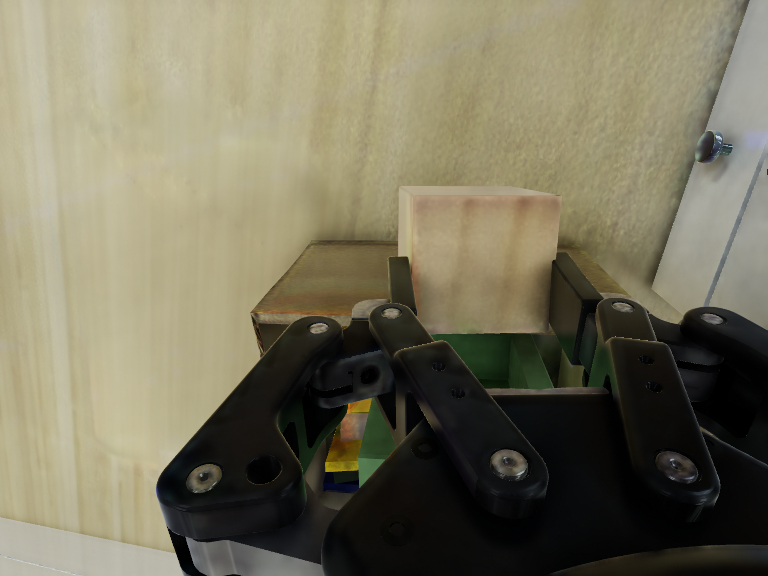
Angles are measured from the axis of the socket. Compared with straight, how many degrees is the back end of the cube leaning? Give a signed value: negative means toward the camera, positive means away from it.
+5°

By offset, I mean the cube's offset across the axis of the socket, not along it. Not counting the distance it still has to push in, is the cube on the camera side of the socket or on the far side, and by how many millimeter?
On the camera side, 12 mm.

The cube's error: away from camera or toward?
Toward the camera.

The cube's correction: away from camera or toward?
Away from the camera.
